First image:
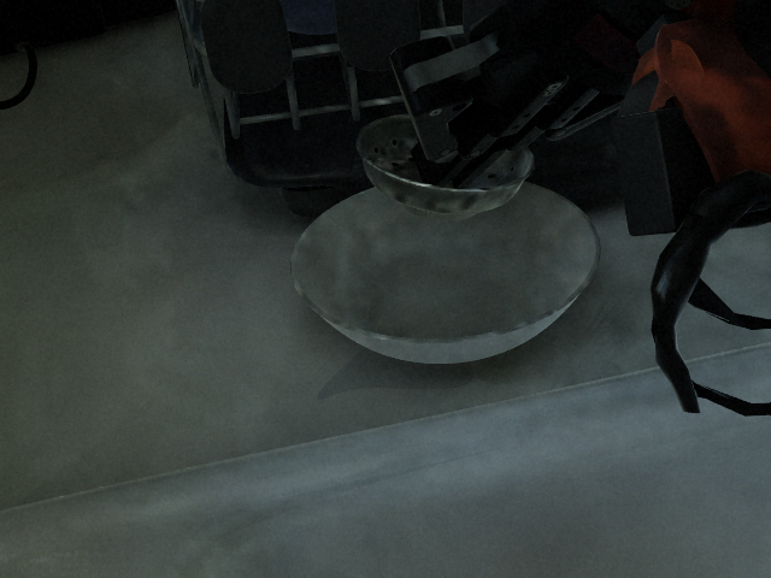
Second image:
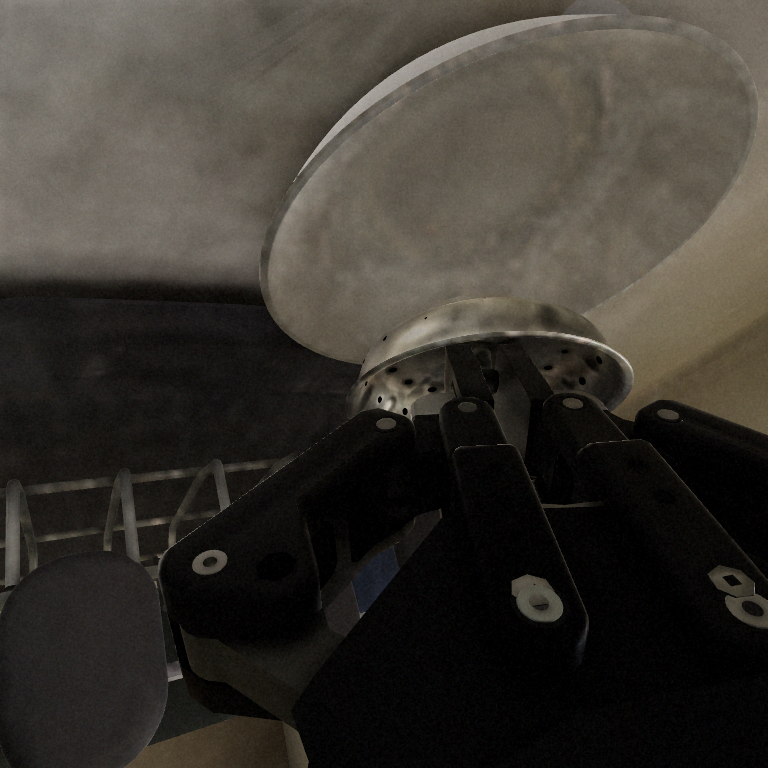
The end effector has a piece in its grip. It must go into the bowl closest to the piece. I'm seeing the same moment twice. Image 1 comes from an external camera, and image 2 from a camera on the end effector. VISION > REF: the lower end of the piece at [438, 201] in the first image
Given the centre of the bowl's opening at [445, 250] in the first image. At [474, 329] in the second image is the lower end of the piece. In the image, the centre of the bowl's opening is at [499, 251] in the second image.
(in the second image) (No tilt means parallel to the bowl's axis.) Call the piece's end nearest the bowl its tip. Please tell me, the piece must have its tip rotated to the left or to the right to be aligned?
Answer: To the left.
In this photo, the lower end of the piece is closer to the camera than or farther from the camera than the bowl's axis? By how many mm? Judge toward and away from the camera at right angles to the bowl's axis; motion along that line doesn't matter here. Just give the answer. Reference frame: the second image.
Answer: Farther, 13.1 mm
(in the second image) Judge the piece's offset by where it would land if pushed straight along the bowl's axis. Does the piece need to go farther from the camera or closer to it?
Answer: Closer to the camera, by 13.1 mm.
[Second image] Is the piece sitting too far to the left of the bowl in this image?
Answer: Yes
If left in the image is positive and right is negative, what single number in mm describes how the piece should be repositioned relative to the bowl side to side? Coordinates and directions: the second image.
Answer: -14.6 mm
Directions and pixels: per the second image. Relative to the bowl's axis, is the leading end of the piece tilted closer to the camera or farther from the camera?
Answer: Farther
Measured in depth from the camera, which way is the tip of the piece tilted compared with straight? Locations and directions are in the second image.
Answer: Away from the camera
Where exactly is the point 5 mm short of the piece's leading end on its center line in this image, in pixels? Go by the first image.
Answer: [439, 191]
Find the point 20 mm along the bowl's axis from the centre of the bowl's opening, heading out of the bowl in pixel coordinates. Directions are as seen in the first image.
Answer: [441, 211]
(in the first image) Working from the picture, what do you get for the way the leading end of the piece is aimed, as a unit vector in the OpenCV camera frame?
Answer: [-0.11, 0.86, 0.50]
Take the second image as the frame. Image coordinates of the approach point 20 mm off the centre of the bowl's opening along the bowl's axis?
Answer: [522, 310]
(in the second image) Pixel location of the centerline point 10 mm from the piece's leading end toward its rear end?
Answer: [478, 358]
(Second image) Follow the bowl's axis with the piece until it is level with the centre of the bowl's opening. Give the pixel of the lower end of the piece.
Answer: [460, 290]
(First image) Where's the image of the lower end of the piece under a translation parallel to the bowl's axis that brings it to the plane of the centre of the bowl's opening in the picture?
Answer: [440, 227]
